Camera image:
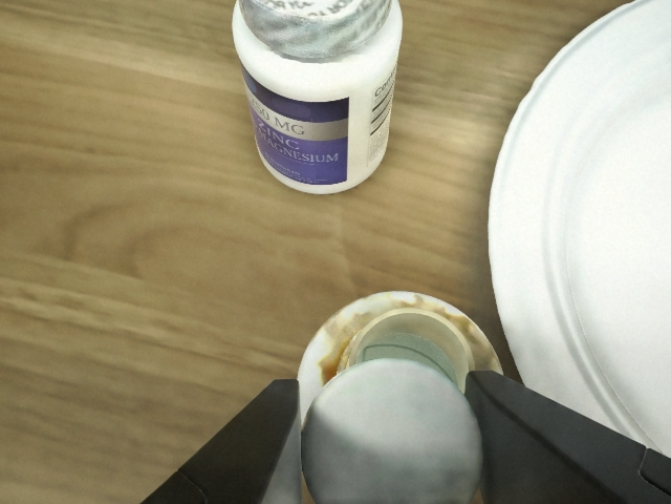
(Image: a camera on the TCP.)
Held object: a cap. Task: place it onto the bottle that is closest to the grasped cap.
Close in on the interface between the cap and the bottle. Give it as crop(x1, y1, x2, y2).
crop(190, 184, 510, 504)
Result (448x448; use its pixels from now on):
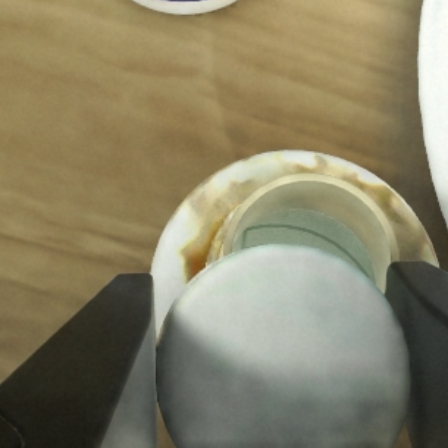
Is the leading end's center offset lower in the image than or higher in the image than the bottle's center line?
Lower
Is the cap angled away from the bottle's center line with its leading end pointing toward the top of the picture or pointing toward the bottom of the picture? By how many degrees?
10 degrees up
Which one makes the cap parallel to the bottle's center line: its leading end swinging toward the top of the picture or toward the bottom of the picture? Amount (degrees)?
10 degrees down
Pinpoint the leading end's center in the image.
(274, 367)
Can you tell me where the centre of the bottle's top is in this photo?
(311, 257)
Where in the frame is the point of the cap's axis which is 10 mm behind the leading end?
(283, 373)
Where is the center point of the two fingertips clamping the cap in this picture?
(253, 311)
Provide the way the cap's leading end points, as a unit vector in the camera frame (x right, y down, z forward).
[-0.02, 0.21, 0.98]
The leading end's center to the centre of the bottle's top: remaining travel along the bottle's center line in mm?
Can't tell exactly from nearly end-on: roughly 0 to 7 mm. A side view would help.
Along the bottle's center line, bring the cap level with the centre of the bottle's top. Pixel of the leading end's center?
(272, 371)
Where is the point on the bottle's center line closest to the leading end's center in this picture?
(314, 250)
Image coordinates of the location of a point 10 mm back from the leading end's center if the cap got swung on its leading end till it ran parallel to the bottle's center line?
(280, 356)
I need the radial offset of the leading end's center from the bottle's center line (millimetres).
14.4
